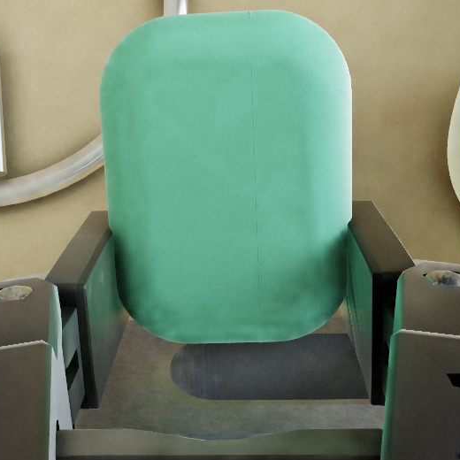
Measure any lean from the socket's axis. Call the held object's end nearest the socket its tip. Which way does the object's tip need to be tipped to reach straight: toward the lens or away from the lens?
Away from the lens, by 6.5°.
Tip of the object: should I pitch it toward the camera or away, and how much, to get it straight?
Away, 6.5°
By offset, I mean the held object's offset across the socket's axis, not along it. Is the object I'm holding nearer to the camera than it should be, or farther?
It's nearer than it should be.
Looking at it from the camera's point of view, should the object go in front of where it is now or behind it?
behind
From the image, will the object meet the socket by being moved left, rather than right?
No
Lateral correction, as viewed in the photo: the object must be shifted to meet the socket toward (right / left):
Right
